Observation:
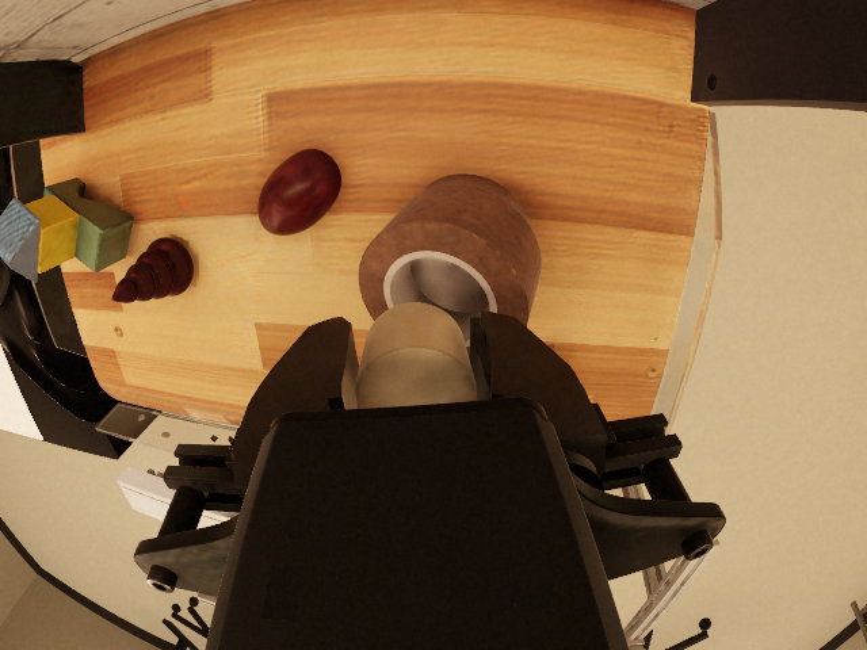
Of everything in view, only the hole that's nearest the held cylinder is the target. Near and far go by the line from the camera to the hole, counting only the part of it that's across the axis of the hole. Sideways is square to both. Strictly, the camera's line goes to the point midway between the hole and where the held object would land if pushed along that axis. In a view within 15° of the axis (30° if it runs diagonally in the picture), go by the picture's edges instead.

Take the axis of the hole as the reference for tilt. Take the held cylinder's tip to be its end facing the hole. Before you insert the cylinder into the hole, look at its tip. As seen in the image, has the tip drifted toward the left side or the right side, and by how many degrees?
The left side, 12 degrees

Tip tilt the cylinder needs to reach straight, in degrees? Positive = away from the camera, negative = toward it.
-27°

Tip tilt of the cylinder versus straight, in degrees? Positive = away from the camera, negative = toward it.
+27°

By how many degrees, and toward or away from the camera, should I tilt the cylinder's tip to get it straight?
27 degrees, toward the camera.
